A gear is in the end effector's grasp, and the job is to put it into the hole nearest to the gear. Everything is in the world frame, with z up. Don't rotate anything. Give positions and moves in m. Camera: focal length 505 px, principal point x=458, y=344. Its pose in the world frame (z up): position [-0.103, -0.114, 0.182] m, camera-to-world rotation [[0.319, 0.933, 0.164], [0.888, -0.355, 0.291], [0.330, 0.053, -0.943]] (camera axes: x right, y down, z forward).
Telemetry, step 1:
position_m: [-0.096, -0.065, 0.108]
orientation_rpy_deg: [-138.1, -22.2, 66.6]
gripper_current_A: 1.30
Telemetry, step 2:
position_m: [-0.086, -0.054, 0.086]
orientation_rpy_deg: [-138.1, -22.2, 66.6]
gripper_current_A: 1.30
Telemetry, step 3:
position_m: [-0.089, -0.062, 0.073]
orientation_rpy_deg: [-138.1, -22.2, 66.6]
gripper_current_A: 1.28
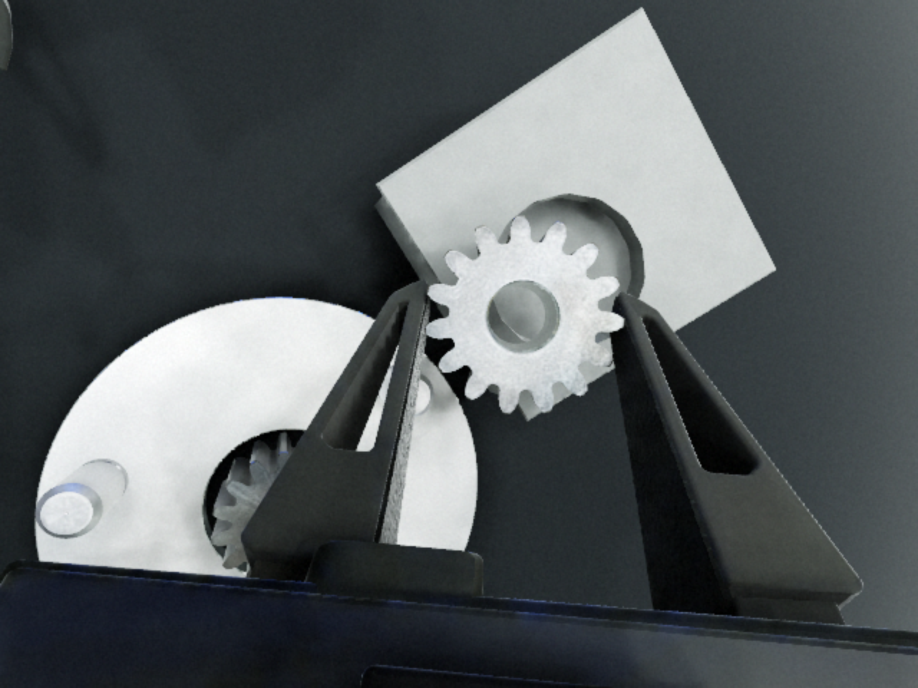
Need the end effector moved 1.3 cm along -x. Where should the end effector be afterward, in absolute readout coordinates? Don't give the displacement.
[-0.102, -0.062, 0.073]
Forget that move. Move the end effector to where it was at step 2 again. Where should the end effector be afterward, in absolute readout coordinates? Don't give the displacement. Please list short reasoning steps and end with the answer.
Now at [-0.089, -0.062, 0.073]
Move by [0.003, 0.008, 0.013]
x: -0.089 + 0.003 = -0.086
y: -0.062 + 0.008 = -0.054
z: 0.073 + 0.013 = 0.086
So: [-0.086, -0.054, 0.086]
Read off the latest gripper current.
1.28 A
